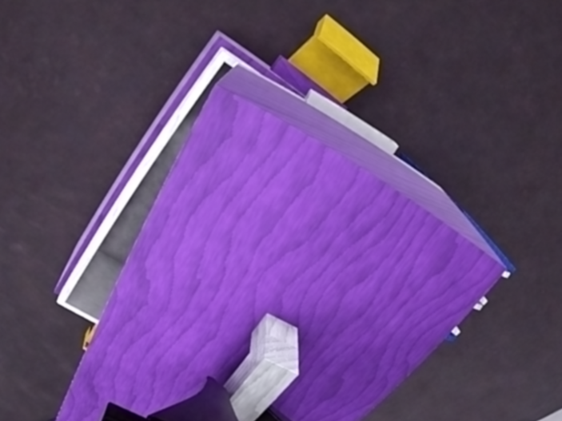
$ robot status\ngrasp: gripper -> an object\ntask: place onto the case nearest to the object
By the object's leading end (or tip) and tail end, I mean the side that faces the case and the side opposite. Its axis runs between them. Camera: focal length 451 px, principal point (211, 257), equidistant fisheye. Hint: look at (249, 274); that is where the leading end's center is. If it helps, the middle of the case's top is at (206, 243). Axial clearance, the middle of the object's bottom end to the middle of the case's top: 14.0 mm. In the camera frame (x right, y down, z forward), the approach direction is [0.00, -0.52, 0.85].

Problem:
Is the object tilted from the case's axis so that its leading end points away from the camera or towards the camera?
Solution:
away
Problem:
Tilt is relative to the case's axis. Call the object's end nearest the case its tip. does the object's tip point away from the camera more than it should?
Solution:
yes
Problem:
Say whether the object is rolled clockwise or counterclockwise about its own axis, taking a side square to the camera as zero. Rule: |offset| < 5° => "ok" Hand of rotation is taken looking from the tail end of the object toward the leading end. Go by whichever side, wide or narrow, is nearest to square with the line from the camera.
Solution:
clockwise
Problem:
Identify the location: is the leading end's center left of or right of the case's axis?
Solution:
right
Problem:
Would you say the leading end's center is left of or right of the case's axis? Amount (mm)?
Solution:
right, 21 mm
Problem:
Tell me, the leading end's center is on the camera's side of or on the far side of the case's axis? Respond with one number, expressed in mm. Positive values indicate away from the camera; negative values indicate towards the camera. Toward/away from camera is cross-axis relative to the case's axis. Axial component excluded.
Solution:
+11
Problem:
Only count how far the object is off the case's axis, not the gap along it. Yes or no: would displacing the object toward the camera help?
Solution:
Yes
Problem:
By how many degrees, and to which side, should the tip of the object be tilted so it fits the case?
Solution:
7.8° to the left
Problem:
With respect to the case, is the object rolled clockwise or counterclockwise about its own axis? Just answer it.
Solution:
counterclockwise
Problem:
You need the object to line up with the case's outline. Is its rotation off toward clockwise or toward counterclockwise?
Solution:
It's off toward counterclockwise.
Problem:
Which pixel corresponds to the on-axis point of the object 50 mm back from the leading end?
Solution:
(241, 336)
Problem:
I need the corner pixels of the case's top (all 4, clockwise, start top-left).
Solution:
(222, 49), (384, 173), (196, 374), (56, 303)
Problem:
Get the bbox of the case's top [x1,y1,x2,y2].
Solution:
[56, 49, 384, 374]
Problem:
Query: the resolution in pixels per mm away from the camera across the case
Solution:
1.7
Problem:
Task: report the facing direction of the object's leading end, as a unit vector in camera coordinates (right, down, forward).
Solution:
[0.14, -0.48, 0.86]
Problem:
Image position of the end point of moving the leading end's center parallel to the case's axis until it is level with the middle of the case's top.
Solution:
(247, 259)
